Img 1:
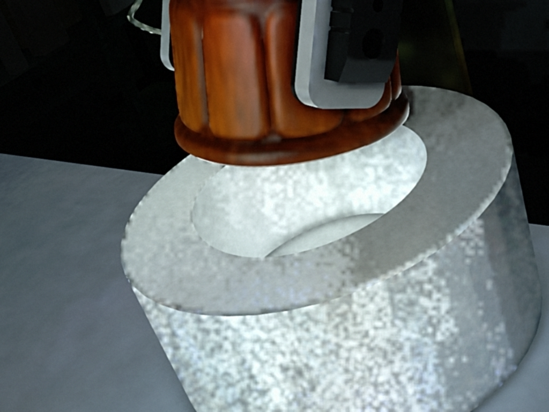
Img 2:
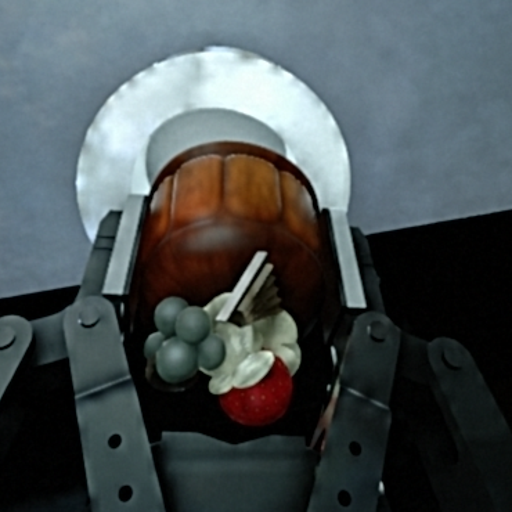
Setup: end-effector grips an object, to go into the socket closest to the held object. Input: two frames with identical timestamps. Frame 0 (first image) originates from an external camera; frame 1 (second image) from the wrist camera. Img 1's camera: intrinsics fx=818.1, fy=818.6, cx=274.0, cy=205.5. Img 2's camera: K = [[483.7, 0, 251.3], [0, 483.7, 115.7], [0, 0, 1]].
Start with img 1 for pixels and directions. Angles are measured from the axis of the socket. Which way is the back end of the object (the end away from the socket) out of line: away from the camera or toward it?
Away from the camera
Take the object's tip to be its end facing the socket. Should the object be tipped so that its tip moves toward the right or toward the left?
Its tip should move toward the right.
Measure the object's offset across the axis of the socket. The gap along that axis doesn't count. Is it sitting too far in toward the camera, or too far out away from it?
Too far out away from it
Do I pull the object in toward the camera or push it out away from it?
Pull it in toward the camera, 8 mm.
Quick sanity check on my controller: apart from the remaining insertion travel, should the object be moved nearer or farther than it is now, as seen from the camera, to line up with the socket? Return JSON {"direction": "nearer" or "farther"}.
{"direction": "nearer"}
